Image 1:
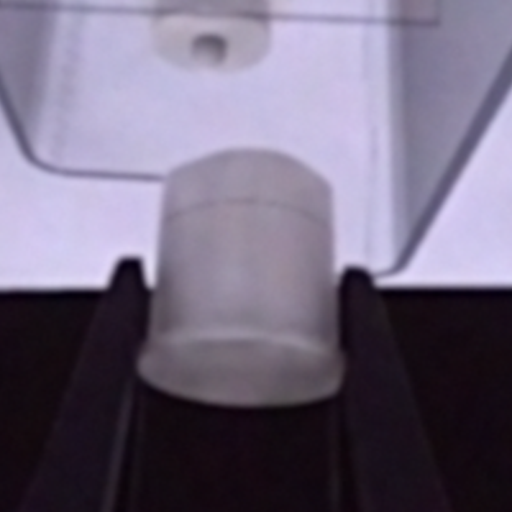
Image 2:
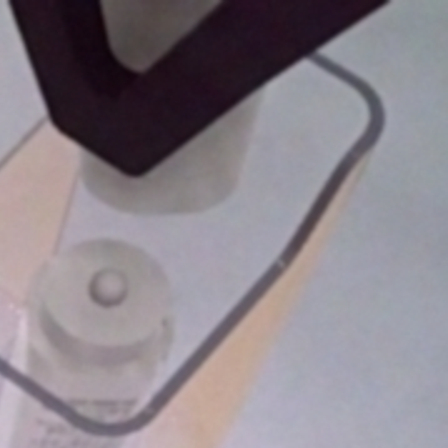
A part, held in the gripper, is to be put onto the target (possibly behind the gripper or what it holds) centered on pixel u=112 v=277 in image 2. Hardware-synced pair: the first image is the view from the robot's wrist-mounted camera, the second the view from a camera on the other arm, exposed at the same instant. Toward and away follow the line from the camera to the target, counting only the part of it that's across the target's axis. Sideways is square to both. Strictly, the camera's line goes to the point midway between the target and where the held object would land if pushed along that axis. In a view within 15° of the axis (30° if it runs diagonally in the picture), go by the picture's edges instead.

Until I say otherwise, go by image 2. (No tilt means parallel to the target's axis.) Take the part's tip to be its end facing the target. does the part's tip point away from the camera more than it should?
no
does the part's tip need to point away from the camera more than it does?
yes
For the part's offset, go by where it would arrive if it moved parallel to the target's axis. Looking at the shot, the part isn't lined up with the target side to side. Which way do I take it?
Left
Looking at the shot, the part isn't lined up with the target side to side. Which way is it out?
Right
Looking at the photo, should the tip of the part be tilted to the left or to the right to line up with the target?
To the left.
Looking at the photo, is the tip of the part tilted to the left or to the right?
To the right.
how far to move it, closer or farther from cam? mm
closer, 7 mm
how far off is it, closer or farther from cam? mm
farther, 7 mm
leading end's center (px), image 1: (247, 192)
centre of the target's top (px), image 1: (208, 64)
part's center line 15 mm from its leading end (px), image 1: (244, 291)
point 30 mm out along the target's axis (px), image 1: (195, 251)
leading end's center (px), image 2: (159, 152)
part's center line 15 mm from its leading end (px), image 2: (173, 74)
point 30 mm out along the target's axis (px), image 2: (154, 152)
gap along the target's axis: 22 mm
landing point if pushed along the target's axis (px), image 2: (129, 240)
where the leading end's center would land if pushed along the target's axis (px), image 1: (253, 60)
